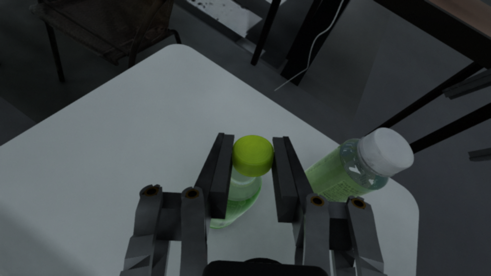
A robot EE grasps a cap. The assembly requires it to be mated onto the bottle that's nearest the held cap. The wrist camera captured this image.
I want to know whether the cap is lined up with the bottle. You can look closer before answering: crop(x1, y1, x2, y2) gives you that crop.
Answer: crop(210, 110, 310, 210)
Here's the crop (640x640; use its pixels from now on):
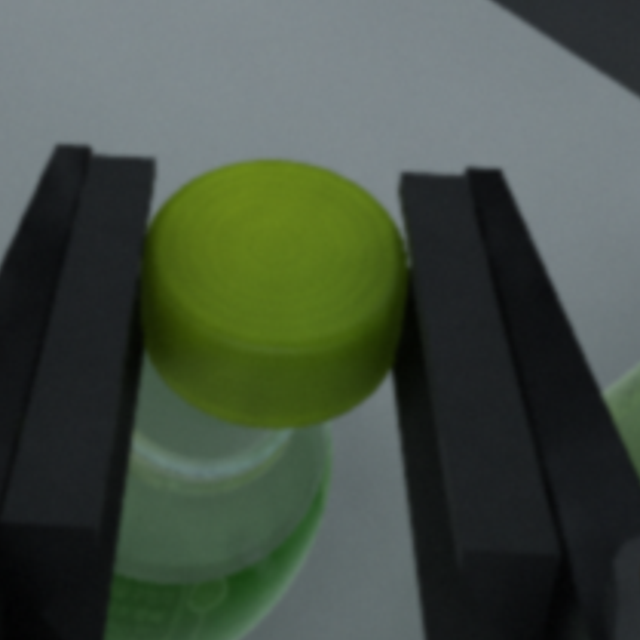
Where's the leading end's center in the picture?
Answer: (270, 321)
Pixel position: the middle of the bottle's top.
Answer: (221, 332)
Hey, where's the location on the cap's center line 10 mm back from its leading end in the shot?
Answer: (274, 264)
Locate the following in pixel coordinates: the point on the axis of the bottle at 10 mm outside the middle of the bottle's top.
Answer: (243, 299)
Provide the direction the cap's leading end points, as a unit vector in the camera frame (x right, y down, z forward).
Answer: [-0.03, 0.71, 0.70]
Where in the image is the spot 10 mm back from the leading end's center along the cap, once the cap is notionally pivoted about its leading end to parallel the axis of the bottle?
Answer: (296, 284)
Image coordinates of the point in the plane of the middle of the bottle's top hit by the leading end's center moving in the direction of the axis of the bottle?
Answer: (237, 367)
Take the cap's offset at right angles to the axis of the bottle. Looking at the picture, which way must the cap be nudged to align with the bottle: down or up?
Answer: Up
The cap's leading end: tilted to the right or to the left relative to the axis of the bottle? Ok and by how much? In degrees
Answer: Right, 13.3°
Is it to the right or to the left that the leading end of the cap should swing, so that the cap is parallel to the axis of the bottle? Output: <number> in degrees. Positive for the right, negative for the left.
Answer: -13.3
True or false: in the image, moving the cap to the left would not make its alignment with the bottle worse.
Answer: True
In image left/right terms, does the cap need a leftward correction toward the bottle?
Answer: Yes
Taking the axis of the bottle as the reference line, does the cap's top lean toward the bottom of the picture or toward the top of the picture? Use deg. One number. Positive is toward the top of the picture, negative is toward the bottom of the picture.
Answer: 14.4
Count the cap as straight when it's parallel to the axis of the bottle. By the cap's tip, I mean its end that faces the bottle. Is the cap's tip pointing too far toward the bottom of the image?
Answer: Yes
